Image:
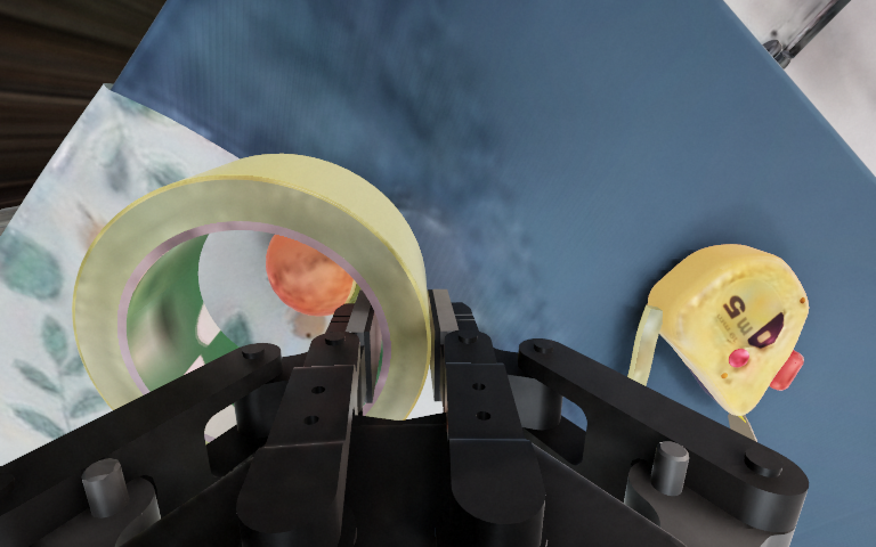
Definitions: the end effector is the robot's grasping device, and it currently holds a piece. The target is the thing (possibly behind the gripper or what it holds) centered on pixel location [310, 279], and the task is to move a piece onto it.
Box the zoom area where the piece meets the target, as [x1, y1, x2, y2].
[140, 40, 550, 450]
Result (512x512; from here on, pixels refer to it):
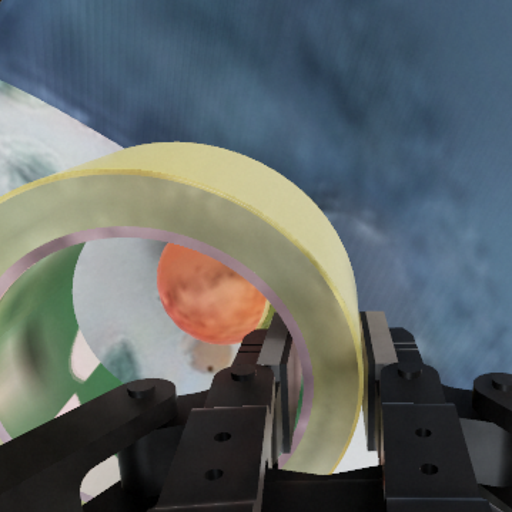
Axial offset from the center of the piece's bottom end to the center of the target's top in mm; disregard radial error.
9.5 mm
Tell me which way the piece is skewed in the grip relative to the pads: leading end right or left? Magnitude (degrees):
0°
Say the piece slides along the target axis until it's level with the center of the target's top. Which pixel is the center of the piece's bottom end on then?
x=201, y=299
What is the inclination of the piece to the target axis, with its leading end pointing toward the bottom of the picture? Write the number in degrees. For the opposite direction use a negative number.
-4
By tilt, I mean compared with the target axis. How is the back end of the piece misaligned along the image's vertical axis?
Tilted down
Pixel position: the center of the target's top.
x=212, y=299
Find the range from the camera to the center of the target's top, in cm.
19.5 cm
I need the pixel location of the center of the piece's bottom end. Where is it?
x=194, y=309
